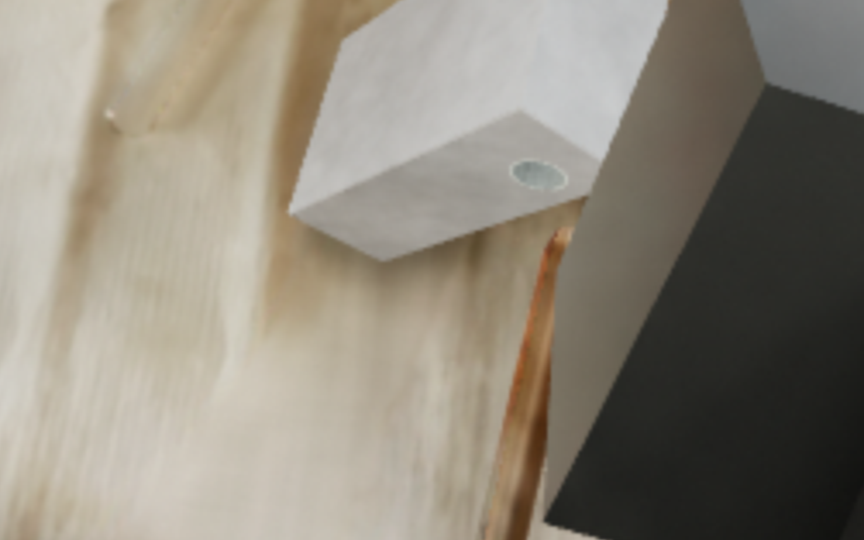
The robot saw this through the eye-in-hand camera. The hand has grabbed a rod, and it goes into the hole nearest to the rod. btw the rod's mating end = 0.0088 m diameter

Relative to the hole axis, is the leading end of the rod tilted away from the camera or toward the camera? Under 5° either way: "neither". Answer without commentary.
neither
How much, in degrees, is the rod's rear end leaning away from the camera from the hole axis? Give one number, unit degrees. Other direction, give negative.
0
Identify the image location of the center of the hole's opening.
(538, 175)
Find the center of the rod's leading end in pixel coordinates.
(570, 235)
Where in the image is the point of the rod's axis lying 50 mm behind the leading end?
(512, 490)
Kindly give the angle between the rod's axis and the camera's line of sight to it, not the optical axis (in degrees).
65°
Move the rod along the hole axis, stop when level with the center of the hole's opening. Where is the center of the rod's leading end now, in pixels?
(582, 179)
